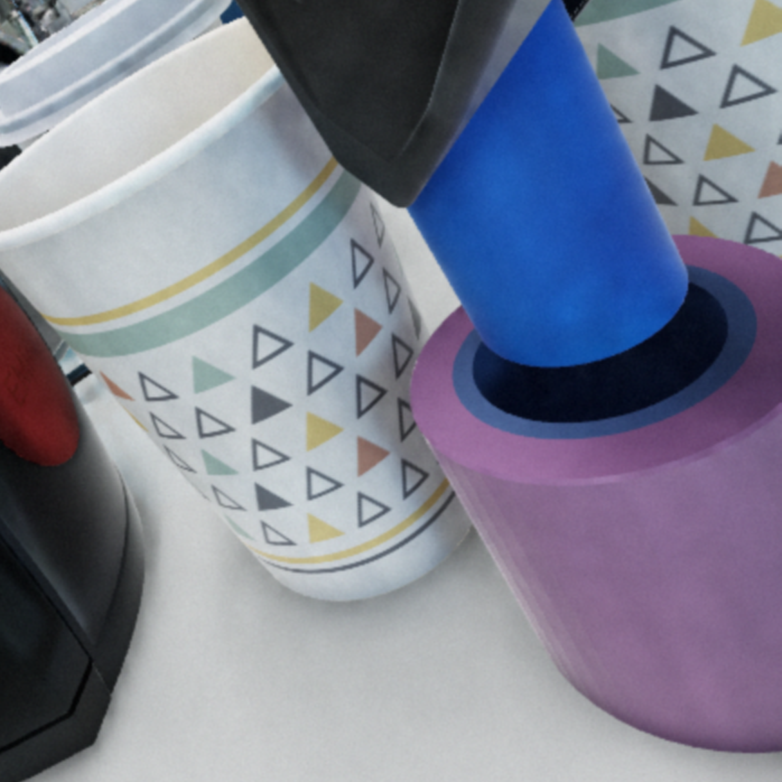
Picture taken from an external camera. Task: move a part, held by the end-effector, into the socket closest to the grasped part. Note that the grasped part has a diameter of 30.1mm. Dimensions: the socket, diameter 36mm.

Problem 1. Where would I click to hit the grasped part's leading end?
[576, 301]

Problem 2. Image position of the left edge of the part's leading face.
[480, 335]

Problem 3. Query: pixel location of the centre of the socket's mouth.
[589, 343]

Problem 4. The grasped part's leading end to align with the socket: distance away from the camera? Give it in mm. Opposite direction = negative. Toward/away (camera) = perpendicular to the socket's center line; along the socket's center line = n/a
-1

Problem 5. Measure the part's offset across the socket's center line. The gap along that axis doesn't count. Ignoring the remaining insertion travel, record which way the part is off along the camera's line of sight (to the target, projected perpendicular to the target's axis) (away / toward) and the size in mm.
Away, 1 mm

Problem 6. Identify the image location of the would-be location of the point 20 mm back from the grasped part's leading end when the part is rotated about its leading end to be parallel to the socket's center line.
[526, 196]

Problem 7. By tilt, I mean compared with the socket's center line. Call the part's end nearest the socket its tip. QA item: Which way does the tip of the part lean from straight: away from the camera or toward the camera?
The tip leans 3° away from the camera.

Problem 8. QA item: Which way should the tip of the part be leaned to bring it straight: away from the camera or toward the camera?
The tip should be leaned 3° toward the camera.

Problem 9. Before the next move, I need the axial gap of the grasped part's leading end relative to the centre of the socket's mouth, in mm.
7

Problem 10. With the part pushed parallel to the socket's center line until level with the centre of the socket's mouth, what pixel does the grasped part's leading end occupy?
[593, 336]

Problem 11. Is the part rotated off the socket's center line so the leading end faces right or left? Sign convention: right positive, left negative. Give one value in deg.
1

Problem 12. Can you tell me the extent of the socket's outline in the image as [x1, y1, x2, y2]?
[472, 273, 727, 423]

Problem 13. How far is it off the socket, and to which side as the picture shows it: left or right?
1 mm to the right

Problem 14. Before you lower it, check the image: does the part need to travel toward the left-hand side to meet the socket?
Yes

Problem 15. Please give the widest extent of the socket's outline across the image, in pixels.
261

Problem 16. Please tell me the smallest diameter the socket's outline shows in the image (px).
141
